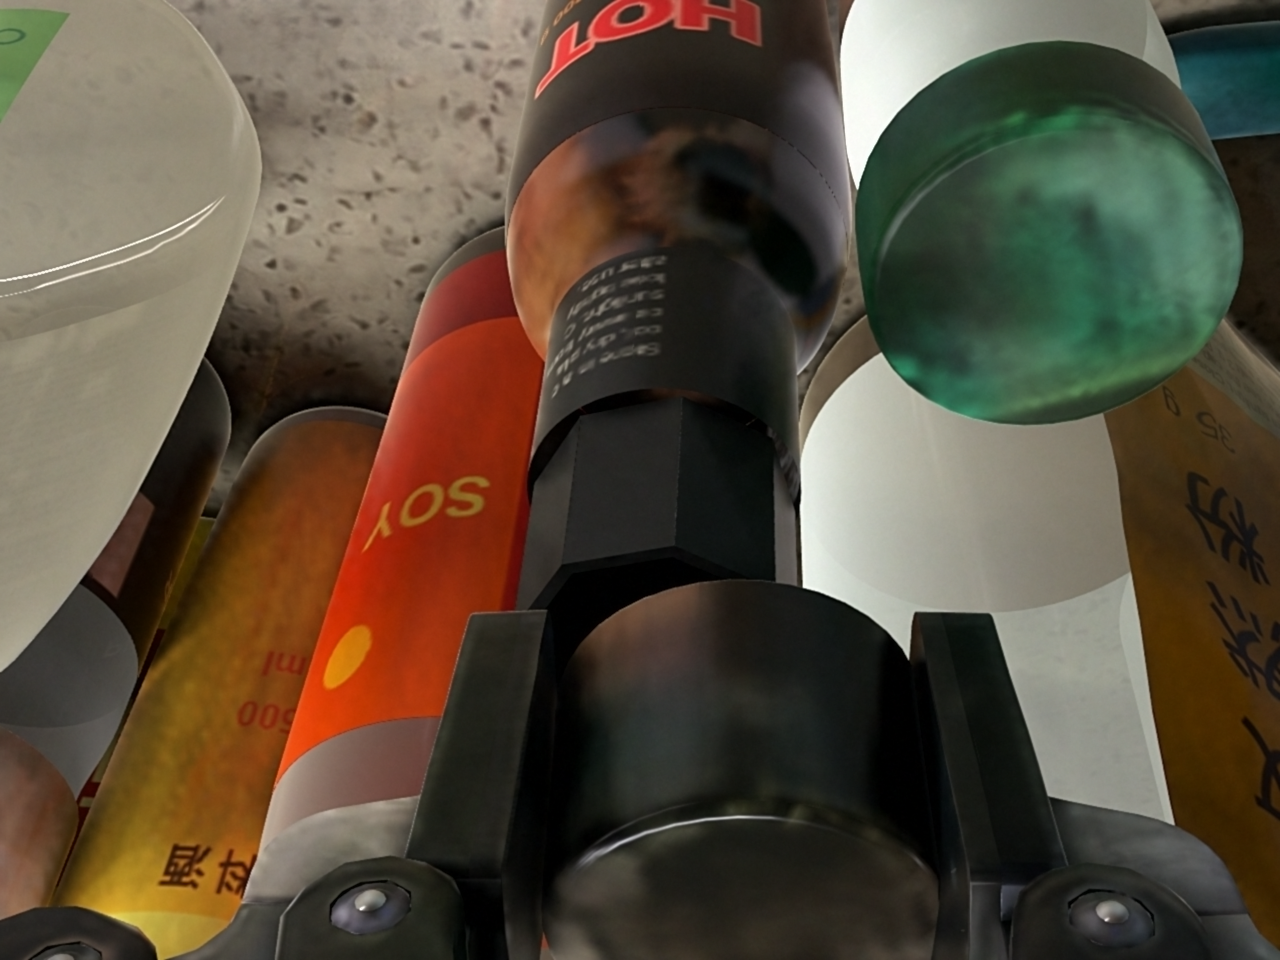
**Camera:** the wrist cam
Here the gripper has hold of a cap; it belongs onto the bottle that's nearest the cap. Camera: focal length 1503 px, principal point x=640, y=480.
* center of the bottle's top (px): x=655, y=646
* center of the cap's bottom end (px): x=737, y=708
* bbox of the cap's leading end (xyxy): [557, 576, 919, 820]
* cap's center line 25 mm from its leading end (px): x=742, y=942
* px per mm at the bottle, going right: 10.2
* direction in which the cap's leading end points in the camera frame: [0.03, -0.64, 0.77]
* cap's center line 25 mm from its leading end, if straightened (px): x=735, y=949
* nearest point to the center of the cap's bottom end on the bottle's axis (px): x=652, y=709
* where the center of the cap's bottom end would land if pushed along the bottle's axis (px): x=738, y=644
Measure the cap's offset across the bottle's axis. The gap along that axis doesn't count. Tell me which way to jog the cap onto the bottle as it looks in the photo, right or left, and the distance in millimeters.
Left, 8 millimeters
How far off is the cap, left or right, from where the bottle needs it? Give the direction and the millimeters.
8 mm right
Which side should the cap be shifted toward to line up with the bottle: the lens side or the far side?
the far side
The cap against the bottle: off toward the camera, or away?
toward the camera
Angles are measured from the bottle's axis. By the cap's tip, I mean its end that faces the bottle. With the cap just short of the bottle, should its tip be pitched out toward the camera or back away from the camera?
Out toward the camera
